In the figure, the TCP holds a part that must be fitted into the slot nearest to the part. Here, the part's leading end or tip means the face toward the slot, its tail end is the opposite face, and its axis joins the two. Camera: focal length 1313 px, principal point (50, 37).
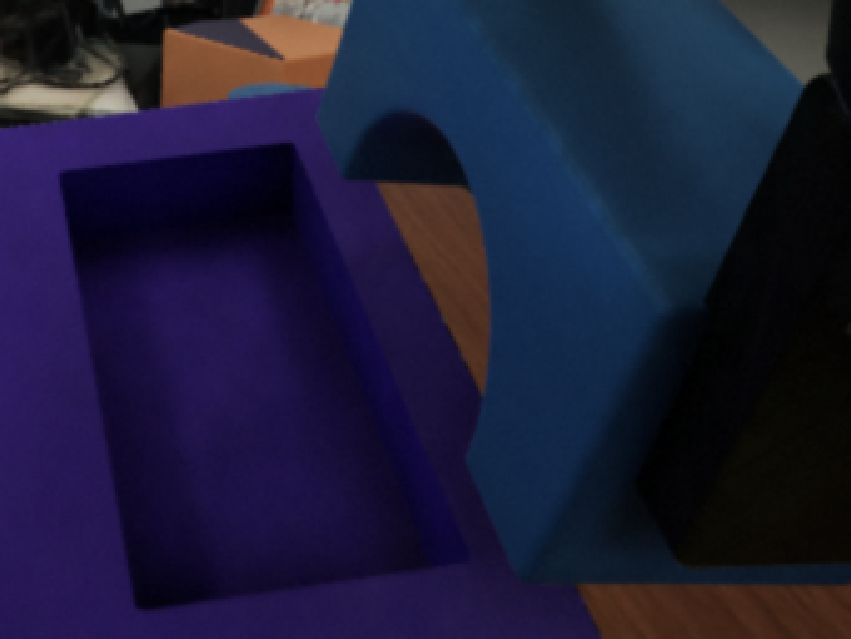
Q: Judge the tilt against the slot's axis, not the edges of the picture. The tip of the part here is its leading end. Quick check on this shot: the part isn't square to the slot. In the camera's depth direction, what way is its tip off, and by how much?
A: Toward the camera, 4.3°
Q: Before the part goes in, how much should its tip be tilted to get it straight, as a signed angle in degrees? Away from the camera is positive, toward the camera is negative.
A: +4.3°
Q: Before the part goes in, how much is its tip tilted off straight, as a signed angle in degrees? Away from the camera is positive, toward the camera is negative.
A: -4.3°
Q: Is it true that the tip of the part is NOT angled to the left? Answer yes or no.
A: no
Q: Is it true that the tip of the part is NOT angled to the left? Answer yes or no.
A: no
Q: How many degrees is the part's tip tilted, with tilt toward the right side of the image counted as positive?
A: -12.1°
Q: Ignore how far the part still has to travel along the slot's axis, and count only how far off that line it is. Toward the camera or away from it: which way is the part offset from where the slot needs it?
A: Toward
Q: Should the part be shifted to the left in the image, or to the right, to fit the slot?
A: It should be shifted to the left.
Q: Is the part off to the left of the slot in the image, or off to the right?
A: It's off to the right.
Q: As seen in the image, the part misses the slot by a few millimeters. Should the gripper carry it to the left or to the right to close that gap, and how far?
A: To the left, 30.1 mm
